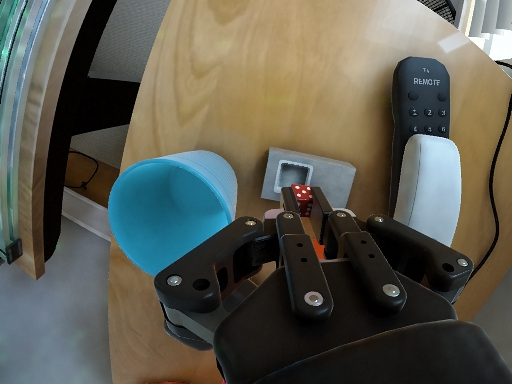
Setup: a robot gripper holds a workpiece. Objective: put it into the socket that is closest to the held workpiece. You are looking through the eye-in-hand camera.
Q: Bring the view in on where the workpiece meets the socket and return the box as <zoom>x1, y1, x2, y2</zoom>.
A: <zoom>240, 130, 340, 230</zoom>
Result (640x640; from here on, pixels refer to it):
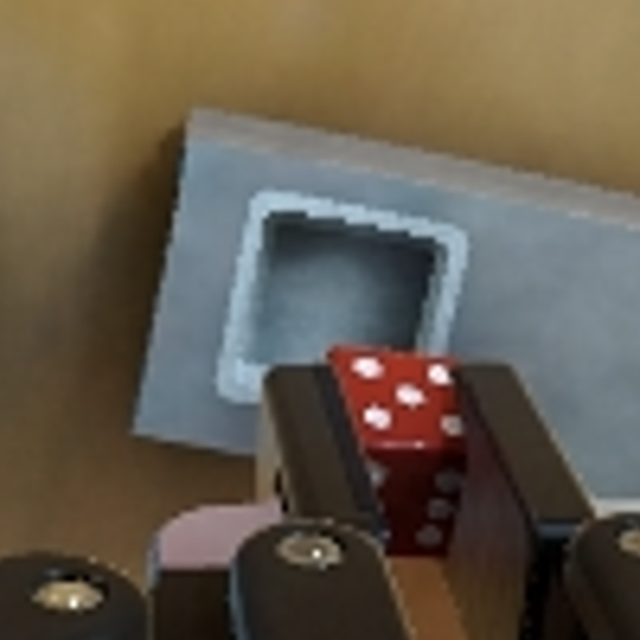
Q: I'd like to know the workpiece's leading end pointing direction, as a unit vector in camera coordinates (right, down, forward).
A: [0.00, -0.64, 0.77]
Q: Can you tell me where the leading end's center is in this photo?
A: (382, 404)
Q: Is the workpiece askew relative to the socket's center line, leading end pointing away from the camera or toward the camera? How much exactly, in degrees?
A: toward, 21 degrees
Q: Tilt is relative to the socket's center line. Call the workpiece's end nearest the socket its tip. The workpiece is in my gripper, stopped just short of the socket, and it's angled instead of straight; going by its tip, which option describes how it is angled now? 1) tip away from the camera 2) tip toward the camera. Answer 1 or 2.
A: 2
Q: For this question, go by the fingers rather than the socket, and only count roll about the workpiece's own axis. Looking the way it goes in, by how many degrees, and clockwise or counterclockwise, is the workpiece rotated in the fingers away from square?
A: It's rotated 7° clockwise away from square.
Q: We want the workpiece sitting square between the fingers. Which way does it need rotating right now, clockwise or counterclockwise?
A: It needs rotating counterclockwise, by 7°.
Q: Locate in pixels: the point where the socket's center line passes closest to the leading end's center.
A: (350, 361)
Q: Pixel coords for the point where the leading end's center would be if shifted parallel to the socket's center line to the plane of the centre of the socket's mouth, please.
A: (371, 354)
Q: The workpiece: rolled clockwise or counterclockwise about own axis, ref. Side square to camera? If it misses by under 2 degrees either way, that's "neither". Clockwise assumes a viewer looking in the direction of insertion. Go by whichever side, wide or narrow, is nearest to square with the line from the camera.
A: clockwise
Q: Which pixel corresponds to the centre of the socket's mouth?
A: (341, 314)
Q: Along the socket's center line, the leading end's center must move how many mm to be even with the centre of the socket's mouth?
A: Can't tell exactly at this size: probably 6 to 26 mm. A closer look would settle it.
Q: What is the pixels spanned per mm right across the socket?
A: 8.8
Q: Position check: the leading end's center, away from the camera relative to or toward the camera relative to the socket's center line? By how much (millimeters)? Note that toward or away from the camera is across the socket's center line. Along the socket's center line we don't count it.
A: away, 5.4 mm
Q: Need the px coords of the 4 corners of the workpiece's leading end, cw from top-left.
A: (326, 339), (471, 355), (434, 465), (297, 452)
